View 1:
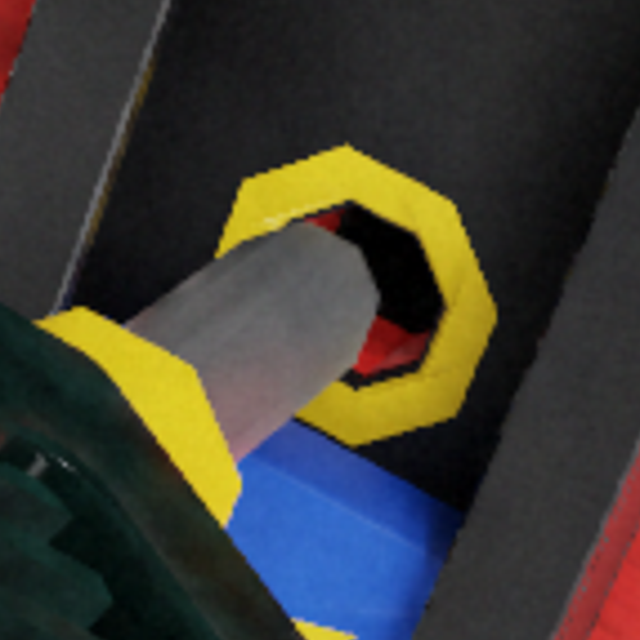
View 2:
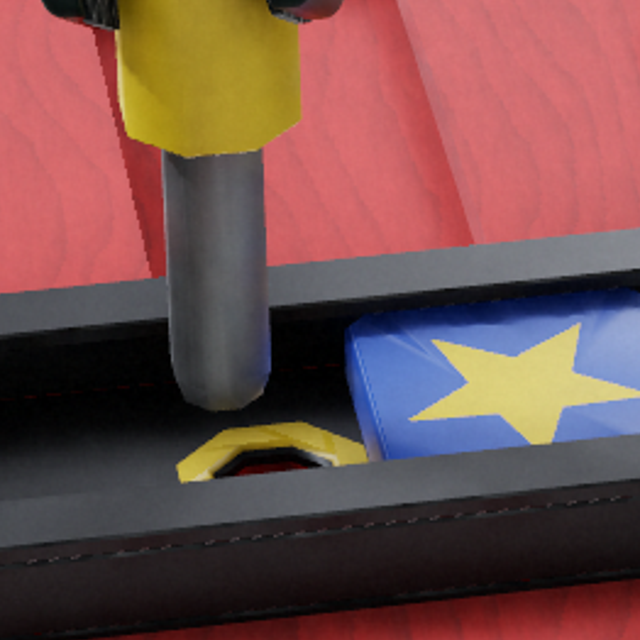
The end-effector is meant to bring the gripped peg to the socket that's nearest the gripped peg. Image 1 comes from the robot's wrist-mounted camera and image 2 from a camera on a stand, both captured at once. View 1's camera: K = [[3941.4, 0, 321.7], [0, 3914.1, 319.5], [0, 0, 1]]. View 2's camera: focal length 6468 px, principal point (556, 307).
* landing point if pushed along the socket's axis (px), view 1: (384, 239)
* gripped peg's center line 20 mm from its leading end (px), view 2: (214, 207)

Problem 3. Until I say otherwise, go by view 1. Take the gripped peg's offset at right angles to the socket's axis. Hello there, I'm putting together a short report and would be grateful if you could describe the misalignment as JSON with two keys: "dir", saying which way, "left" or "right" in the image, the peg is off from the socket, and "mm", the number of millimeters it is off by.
{"dir": "right", "mm": 2.3}

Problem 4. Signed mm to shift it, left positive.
2.3 mm
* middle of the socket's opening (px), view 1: (349, 297)

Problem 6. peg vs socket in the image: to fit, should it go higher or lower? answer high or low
low
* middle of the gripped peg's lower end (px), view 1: (319, 285)
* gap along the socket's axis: 9.7 mm
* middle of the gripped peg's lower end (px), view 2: (222, 392)
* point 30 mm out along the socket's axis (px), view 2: (264, 205)

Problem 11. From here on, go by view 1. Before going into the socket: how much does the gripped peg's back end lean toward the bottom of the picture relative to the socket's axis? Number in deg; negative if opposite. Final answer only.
1
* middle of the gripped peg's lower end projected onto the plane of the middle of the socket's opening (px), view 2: (226, 477)

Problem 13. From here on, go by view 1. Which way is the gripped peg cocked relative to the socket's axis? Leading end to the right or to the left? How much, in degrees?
1 deg left
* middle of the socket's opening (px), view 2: (275, 476)
